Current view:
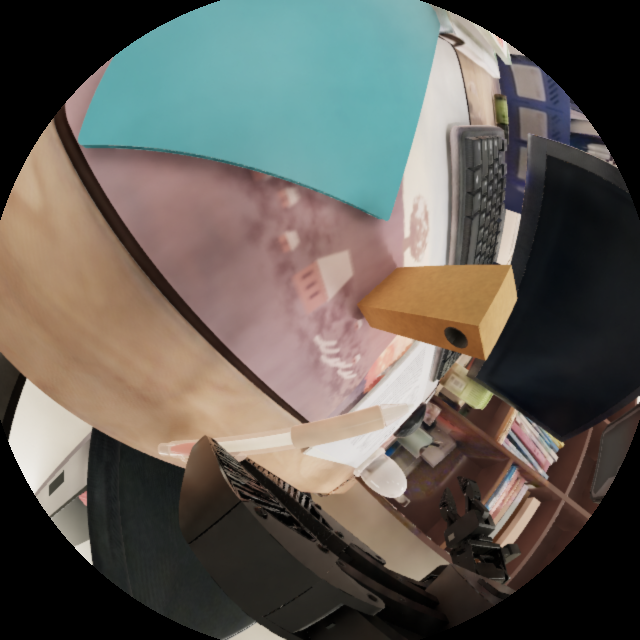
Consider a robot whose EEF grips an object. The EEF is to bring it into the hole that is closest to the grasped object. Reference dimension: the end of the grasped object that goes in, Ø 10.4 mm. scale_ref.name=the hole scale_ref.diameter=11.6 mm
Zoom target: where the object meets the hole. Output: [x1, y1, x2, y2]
[280, 320, 490, 530]
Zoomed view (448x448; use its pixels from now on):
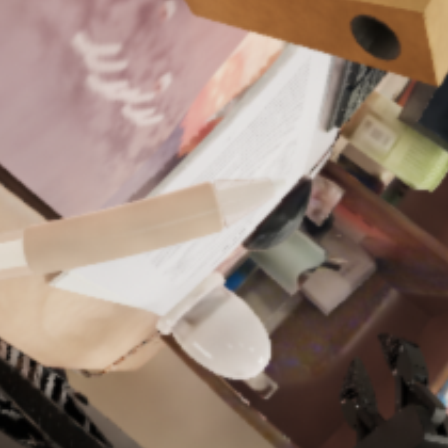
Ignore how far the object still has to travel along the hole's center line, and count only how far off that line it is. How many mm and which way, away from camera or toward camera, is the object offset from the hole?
4 mm away from the camera.
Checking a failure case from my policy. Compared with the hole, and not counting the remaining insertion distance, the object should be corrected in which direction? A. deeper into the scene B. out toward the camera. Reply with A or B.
B
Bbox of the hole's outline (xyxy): [353, 17, 397, 58]
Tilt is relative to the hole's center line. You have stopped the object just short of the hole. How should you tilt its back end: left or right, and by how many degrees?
Right, 29.5°
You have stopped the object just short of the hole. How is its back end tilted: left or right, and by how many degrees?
Left, 29.5°
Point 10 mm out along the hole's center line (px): [350, 71]
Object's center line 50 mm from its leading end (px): [36, 250]
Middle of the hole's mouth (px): [375, 38]
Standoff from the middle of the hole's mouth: 35 mm
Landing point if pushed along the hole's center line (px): [383, 56]
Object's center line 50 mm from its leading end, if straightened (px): [91, 365]
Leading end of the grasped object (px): [285, 182]
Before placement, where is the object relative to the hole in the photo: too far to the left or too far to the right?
It's too far to the right.
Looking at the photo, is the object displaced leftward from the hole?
No
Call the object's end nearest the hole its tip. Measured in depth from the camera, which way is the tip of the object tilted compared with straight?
Toward the camera
